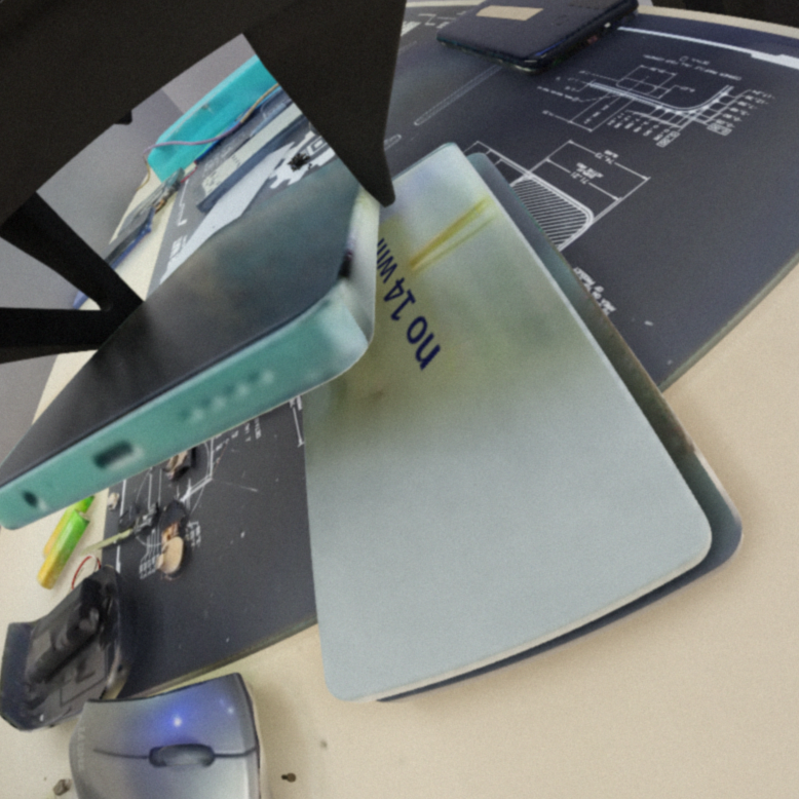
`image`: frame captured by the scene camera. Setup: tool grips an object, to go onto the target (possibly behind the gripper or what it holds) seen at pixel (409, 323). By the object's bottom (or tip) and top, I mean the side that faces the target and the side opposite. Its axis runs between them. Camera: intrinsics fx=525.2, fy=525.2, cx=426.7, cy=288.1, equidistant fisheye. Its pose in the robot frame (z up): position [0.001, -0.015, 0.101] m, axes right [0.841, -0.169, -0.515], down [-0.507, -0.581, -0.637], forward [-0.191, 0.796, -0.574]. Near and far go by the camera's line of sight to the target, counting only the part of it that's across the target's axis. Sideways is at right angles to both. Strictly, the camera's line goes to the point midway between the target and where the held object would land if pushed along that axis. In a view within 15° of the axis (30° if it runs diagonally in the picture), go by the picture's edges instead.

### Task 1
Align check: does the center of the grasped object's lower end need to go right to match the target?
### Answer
Yes
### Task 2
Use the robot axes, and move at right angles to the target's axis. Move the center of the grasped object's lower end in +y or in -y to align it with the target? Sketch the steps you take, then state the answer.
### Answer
Move right ≈ 19.9 mm, along [0.92, 0.40, 0.00]
Move away from the camera ≈ -28.0 mm, along [-0.40, 0.92, 0.00]
y: 19.9 × 0.4 + -28.0 × 0.92 = -17.8 mm
Answer: -y
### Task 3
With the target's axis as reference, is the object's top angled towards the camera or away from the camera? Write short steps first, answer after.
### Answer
Bottom at [254, 272]
10 mm back along its center line: [234, 241]
If it were straight, that would be at [230, 247]
The difference has a component of 2.1 px away from the camera
At about 1.12 px/mm, that's 2.1 / 1.12 = 1.9 mm
Its top leans asin(1.9 / 10) = 11° that way, so its bottom points towards the camera
Answer: Away
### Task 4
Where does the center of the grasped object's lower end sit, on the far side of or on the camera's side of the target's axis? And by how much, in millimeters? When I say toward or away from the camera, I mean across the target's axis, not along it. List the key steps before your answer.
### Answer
Bottom at [254, 272], target at [409, 323]
Gap along the axis ≈ 28.2 mm
Pushed straight on, it lands at [318, 334]
Its miss has a component of 56.1 px away from the camera
Scale that way ≈ 2.0 px/mm
Offset = 56.1 / 2.0 = 28.0 mm
Answer: Far side, 28.0 mm
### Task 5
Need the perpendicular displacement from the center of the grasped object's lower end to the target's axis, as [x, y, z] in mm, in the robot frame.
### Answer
[29.5, -17.7, 0.0]
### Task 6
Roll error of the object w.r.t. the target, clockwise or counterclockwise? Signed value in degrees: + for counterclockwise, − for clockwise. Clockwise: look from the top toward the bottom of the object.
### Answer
0
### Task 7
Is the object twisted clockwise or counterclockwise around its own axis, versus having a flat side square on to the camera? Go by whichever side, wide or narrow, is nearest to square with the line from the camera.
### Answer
Clockwise
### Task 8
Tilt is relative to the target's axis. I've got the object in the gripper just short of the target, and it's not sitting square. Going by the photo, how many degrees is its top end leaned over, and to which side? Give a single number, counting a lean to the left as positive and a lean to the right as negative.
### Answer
-11°
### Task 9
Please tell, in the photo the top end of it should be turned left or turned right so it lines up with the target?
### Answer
left
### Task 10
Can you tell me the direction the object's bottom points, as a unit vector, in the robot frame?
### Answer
[-0.10, -0.25, -0.96]
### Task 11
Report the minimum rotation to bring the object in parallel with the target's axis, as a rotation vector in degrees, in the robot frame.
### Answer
[15, -6, 0]
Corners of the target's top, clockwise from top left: [298, 241], [452, 137], [724, 544], [323, 705]
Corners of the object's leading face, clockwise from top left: [225, 246], [385, 156], [379, 376], [1, 539]
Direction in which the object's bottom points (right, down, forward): [0.45, 0.81, 0.37]
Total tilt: 16°
